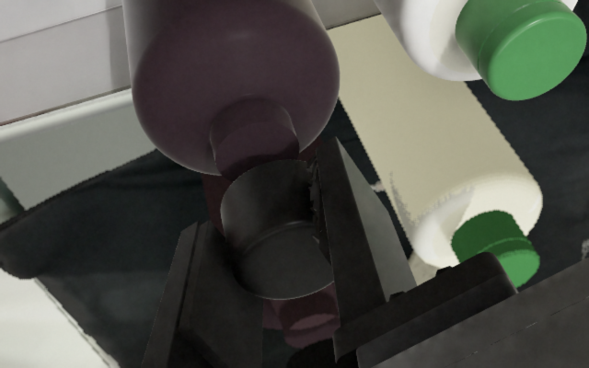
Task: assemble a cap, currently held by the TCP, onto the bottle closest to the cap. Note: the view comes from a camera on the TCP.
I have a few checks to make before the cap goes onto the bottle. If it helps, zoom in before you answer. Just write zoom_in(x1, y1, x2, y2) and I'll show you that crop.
zoom_in(120, 20, 380, 280)
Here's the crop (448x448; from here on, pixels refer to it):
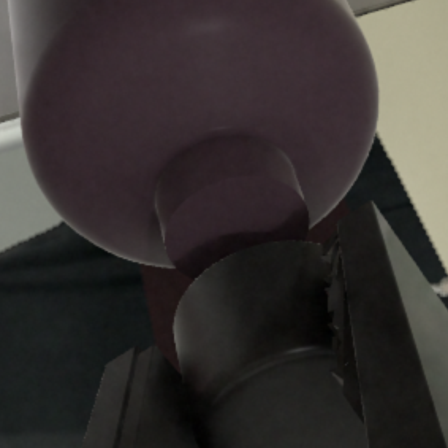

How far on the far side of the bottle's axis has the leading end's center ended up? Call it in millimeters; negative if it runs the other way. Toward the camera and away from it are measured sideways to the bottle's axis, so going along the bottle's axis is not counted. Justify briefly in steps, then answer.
Leading end at [272, 315], bottle at [238, 233]
Gap along the axis ≈ 16.0 mm
Pushed straight on, it lands at [253, 250]
Its miss has a component of 20.9 px away from the camera
Scale that way ≈ 4.0 px/mm
Offset = 20.9 / 4.0 = 5.2 mm
Answer: +5.2

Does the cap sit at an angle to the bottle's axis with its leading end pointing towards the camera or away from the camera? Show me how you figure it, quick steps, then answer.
If it were straight, the cap would be seen about 49° from end-on
It's seen about 47° from end-on
Its back end leans 49 - 47 = 2° towards the camera, so its leading end points away from the camera
Answer: Away
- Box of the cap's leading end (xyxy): [173, 239, 369, 383]
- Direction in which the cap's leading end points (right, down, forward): [-0.22, -0.68, 0.70]
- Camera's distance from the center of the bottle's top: 18.8 cm
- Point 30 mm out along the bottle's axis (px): [275, 362]
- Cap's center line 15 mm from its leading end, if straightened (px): [293, 383]
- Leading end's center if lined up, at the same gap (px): [257, 298]
